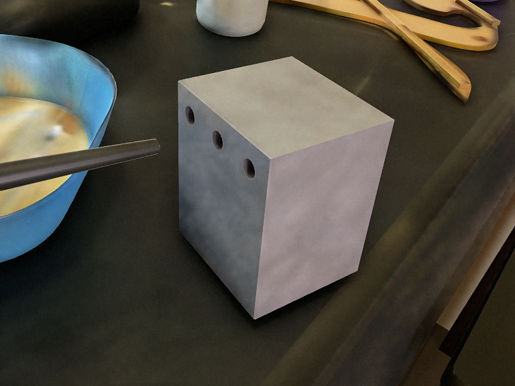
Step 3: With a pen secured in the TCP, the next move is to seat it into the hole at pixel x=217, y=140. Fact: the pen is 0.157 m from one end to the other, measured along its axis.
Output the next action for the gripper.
Swing the pen's rear end 4° toward the bottom of the picture and 3° away from the viewer, pivoting on its leading end. Shift the pen 2.8 mm toward the bottom of the picture and 7.3 mm away from the viewer. Then guide it straight in.

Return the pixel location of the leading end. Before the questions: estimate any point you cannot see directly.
(159, 145)

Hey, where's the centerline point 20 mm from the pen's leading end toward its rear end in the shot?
(84, 160)

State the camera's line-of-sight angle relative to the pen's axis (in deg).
65

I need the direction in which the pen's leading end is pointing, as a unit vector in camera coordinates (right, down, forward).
[0.81, -0.22, 0.55]

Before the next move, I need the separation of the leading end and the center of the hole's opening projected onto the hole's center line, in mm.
20.4

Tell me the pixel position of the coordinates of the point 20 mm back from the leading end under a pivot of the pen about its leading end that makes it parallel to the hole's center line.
(85, 165)

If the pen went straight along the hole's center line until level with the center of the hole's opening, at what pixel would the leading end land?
(226, 127)
